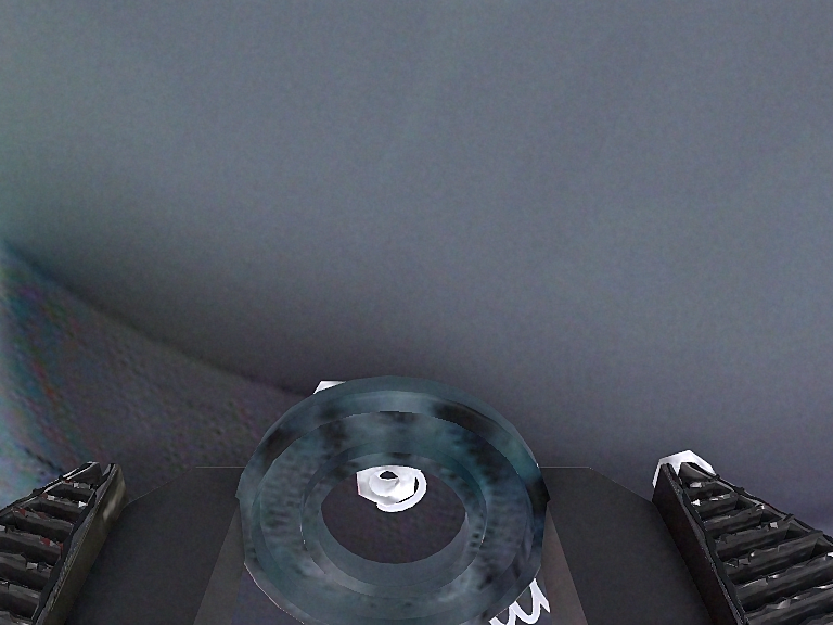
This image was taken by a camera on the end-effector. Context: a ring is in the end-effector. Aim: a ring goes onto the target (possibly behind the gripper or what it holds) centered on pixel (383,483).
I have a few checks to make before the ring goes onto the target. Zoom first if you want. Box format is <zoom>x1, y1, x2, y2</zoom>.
<zoom>170, 185, 610, 625</zoom>
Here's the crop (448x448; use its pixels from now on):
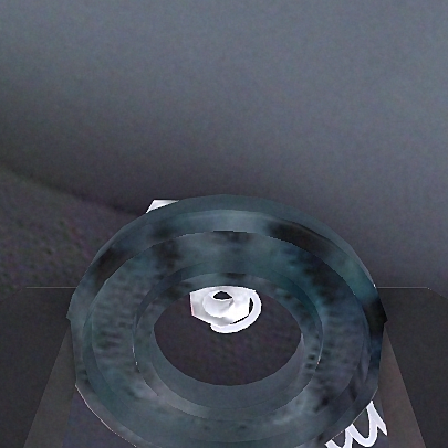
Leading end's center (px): (227, 328)
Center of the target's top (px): (217, 304)
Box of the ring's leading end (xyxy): [75, 194, 379, 441]
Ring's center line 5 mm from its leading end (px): (226, 350)
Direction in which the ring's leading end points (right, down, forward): [0.00, -0.39, 0.92]
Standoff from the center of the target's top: 3 mm
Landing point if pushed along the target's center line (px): (229, 315)
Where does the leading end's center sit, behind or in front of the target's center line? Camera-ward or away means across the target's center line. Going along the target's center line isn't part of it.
Behind
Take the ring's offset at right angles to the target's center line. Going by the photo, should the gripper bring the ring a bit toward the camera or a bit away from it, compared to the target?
A bit toward the camera, 2 mm.
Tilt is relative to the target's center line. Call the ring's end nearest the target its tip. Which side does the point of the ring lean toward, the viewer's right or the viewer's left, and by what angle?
The viewer's left, 4°
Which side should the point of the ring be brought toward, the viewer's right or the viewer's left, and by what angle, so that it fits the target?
The viewer's right, 4°
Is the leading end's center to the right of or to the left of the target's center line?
Right
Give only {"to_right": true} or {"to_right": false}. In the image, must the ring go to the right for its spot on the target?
{"to_right": false}
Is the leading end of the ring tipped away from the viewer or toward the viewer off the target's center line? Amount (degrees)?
1° away
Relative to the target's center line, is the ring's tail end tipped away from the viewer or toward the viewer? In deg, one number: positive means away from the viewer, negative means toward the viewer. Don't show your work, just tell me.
-1
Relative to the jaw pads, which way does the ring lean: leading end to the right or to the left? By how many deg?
1° right
